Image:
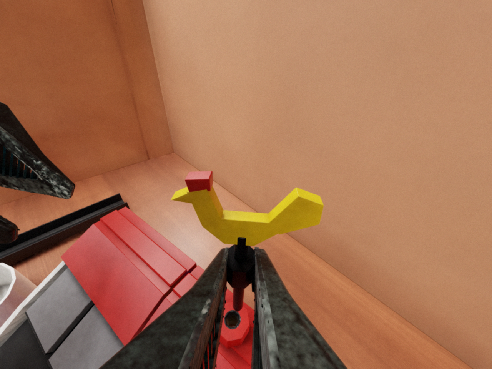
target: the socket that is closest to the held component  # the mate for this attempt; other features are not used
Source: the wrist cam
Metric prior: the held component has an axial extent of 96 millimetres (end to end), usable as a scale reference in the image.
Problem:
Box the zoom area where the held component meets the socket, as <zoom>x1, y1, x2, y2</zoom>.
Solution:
<zoom>190, 260, 290, 360</zoom>
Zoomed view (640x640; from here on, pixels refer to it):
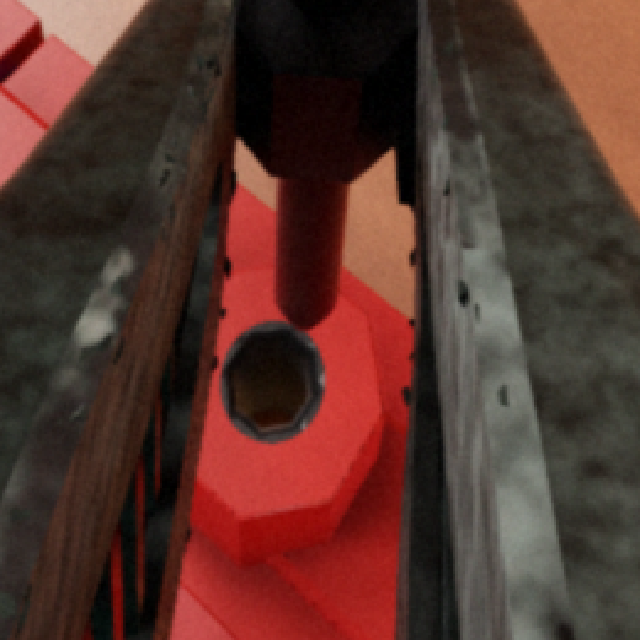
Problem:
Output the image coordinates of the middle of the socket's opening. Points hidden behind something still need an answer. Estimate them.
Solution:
(272, 380)
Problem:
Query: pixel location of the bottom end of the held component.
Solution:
(304, 317)
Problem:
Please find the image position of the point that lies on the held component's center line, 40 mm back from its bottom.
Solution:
(319, 88)
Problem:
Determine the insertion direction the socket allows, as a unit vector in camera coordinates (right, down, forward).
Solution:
[-0.05, 0.80, 0.60]
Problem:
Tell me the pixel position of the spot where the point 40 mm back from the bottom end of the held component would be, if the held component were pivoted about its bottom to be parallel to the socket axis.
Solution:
(317, 103)
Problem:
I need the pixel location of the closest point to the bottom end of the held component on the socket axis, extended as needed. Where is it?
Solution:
(274, 310)
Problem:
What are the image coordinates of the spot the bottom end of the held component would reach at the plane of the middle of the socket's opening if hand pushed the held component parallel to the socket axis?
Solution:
(300, 387)
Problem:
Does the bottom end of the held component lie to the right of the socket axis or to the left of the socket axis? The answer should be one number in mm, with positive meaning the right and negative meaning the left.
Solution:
3
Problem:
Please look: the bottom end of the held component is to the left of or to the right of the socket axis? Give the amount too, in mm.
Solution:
Right, 3 mm
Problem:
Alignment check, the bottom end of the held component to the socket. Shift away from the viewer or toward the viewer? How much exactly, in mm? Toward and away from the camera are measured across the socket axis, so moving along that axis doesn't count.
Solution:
Away, 1 mm
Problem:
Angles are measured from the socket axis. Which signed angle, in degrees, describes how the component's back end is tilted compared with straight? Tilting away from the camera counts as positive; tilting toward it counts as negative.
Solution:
+2°
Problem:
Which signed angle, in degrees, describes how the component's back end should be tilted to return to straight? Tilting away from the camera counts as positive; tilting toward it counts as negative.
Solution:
-2°
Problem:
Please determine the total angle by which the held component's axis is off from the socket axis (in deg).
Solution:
2°
